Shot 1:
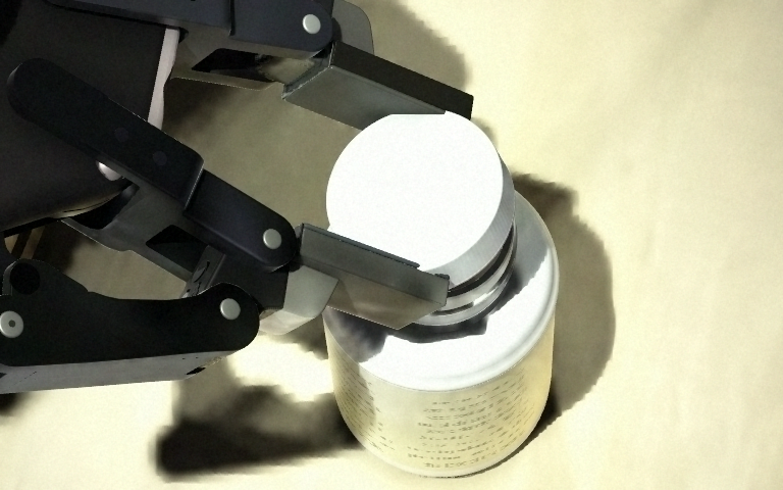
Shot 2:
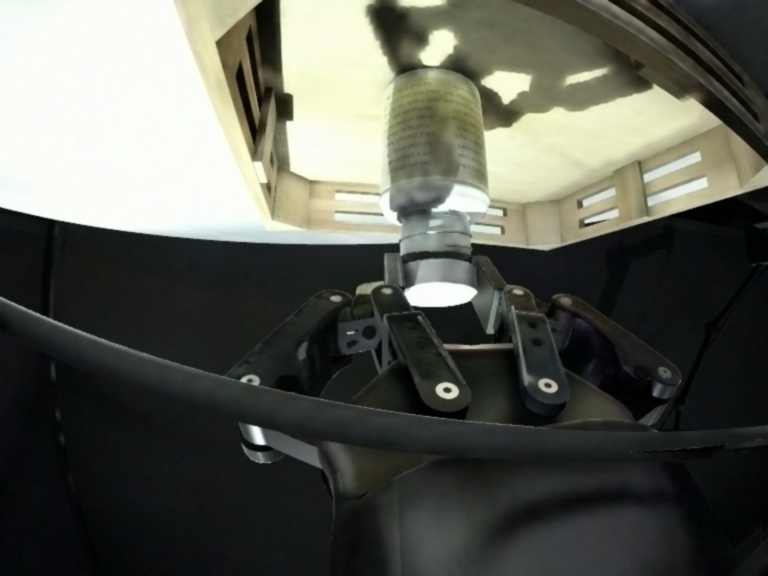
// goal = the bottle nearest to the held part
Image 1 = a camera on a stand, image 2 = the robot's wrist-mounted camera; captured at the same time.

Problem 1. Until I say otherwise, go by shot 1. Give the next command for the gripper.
Swing the held part's back end 13° to the right and 2° toward the viewer, pivoting on its leading end. Move the held part 1.8 mm to the right. Then slide it straight on.
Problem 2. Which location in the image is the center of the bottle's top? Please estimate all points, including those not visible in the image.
x=435, y=227
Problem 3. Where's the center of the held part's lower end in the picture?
x=426, y=211
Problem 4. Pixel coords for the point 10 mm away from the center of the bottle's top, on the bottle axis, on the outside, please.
x=434, y=208
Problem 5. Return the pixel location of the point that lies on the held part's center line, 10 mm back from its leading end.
x=414, y=191
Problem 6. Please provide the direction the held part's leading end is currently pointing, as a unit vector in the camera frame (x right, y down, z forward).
[0.26, 0.41, 0.87]
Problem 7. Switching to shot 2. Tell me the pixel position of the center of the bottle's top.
x=435, y=257
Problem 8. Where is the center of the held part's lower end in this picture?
x=436, y=274
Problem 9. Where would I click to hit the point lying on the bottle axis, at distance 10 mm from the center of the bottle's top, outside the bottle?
x=435, y=277
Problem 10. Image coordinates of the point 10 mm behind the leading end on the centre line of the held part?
x=436, y=293
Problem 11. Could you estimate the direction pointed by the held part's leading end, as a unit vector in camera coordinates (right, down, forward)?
[0.01, -0.95, 0.31]
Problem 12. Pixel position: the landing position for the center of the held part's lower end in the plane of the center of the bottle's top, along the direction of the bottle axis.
x=435, y=256
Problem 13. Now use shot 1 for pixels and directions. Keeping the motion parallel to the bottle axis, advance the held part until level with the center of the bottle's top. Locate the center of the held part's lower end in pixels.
x=427, y=227
